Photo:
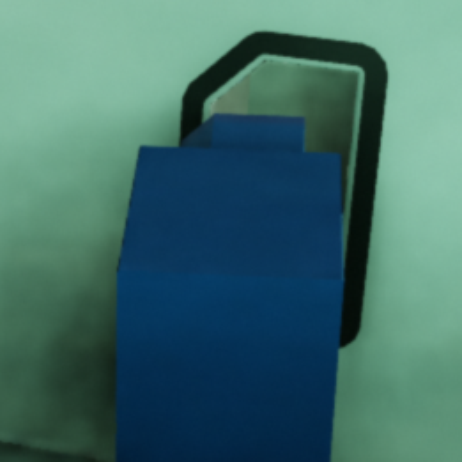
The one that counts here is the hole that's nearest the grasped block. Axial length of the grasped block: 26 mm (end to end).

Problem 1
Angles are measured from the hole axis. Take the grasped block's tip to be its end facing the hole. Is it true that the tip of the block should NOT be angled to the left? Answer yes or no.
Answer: yes

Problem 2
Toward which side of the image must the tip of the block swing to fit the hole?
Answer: Right

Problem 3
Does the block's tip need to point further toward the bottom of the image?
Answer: Yes
